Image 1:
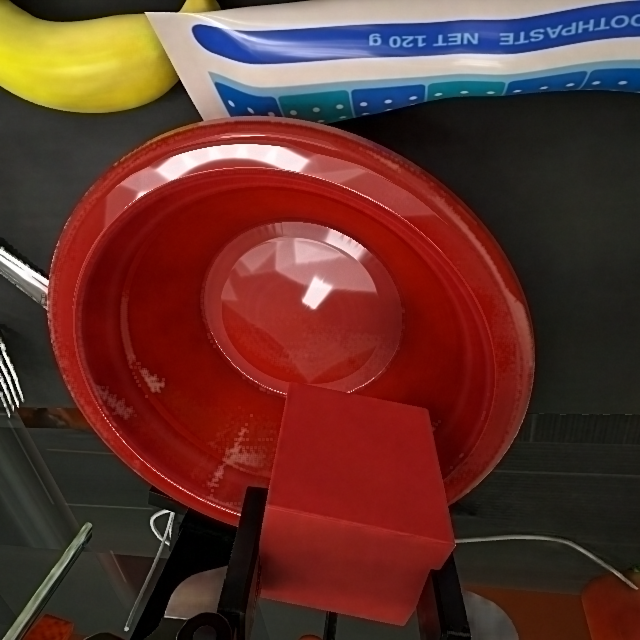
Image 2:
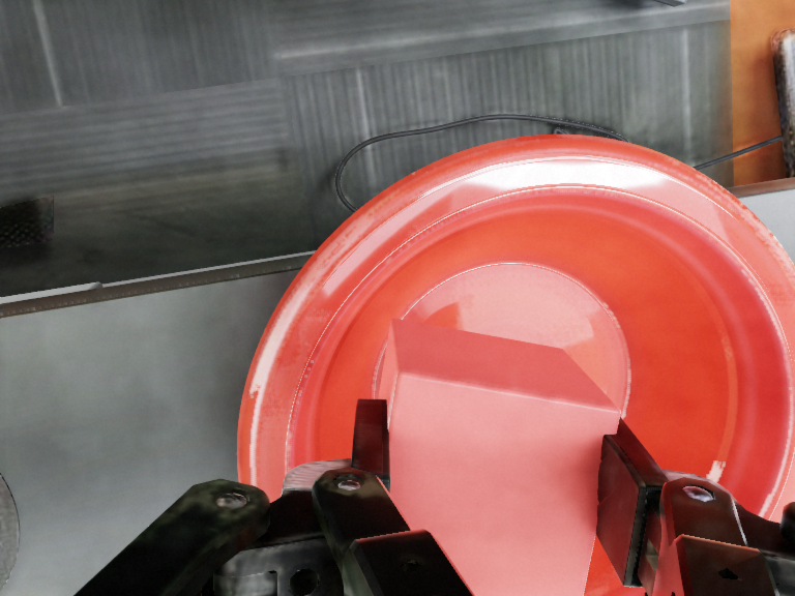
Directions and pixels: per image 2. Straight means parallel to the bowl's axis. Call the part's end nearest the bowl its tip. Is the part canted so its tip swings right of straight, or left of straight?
Right
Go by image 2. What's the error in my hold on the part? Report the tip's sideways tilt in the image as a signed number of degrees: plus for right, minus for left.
6°
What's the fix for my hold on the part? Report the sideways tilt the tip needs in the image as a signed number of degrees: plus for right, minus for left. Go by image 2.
-6°
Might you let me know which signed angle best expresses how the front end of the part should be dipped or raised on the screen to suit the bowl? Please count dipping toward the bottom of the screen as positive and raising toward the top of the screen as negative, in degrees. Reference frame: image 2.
-4°
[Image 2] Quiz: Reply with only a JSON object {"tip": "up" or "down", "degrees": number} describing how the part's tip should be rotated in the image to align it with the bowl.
{"tip": "up", "degrees": 4}
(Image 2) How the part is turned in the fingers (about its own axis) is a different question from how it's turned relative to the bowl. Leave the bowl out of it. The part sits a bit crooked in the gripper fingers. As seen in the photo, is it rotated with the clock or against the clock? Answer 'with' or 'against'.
with
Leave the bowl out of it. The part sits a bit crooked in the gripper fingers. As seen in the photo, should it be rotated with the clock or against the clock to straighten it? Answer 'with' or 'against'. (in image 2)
against
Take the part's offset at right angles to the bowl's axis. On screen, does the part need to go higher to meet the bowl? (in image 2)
No
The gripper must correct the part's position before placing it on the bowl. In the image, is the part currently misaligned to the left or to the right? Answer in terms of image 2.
To the left
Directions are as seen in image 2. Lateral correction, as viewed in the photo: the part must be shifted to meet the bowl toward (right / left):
Right
